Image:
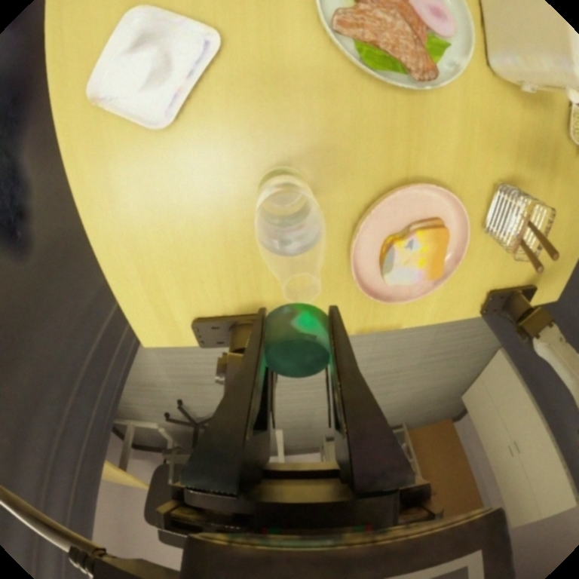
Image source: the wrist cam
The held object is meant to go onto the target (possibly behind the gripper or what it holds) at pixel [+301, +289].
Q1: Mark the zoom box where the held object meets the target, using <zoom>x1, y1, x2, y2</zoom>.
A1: <zoom>200, 220, 390, 410</zoom>
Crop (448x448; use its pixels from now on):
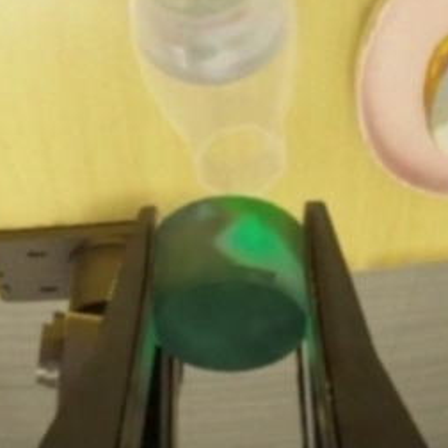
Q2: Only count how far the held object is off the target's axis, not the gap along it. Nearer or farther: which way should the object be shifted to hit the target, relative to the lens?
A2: Farther
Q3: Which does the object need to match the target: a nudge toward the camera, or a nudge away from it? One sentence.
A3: It needs a nudge away from the camera.
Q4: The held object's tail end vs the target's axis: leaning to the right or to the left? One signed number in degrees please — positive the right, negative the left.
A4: -5
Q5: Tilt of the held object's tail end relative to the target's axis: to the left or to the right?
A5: Left
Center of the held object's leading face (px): x=229, y=256
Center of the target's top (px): x=240, y=163
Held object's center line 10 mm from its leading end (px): x=230, y=294
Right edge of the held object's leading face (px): x=310, y=247
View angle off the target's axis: 39°
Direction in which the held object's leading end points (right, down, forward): [0.01, -0.61, 0.79]
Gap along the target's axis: 39.7 mm
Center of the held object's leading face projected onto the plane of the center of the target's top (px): x=213, y=138
